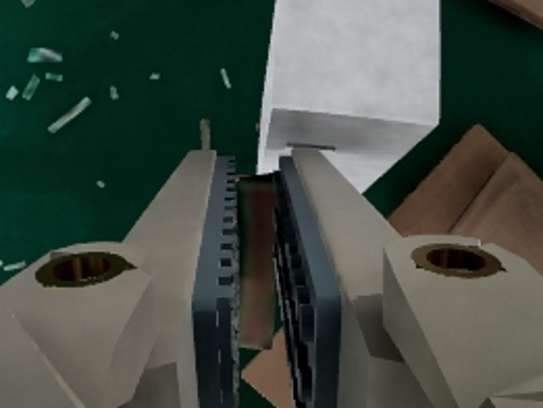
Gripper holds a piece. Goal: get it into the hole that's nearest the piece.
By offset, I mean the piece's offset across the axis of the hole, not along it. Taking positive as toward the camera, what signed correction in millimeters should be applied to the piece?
-3 mm

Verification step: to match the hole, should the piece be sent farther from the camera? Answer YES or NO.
YES

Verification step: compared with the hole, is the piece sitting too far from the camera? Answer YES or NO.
NO

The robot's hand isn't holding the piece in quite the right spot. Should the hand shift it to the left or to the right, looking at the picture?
It should shift it to the right.

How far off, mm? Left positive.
8 mm

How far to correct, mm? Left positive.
-8 mm
